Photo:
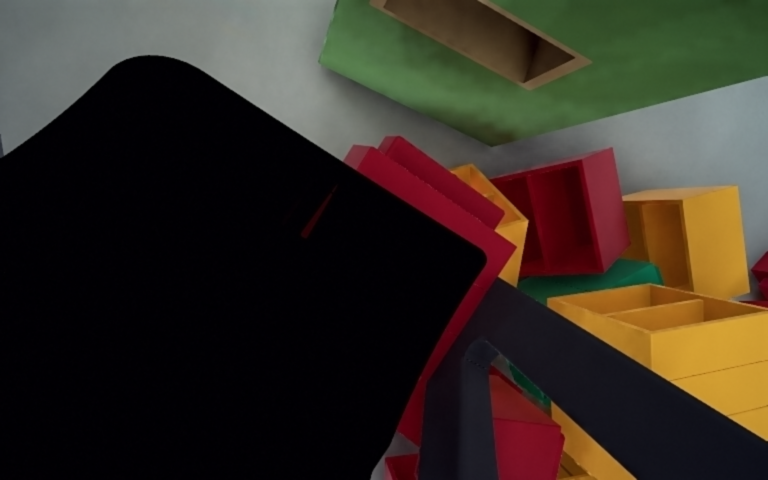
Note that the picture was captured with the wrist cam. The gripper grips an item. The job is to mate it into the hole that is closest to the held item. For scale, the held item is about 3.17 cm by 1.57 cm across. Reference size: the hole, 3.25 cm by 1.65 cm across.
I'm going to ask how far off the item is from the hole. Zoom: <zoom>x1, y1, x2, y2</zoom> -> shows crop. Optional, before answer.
<zoom>220, 0, 600, 380</zoom>
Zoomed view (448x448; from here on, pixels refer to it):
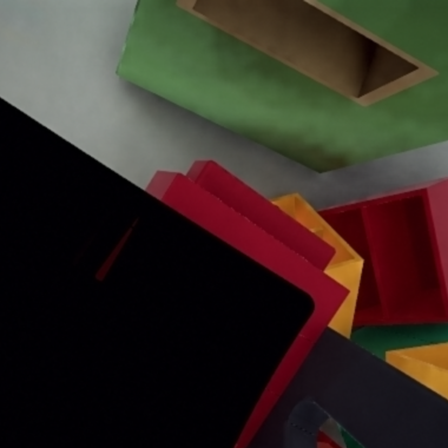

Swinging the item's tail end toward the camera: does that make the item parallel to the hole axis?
Yes

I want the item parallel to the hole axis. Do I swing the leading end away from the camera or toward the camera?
Away

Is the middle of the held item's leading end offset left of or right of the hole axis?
Right

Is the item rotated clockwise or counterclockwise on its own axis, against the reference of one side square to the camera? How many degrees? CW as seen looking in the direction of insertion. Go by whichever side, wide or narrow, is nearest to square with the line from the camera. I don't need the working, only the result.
22° clockwise

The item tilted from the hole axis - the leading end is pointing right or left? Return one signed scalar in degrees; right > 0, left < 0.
12

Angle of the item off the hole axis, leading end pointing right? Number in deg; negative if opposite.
12
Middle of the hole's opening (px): (300, 37)
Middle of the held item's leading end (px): (267, 204)
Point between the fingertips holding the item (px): (203, 296)
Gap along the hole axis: 25.8 mm
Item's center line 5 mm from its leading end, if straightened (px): (256, 234)
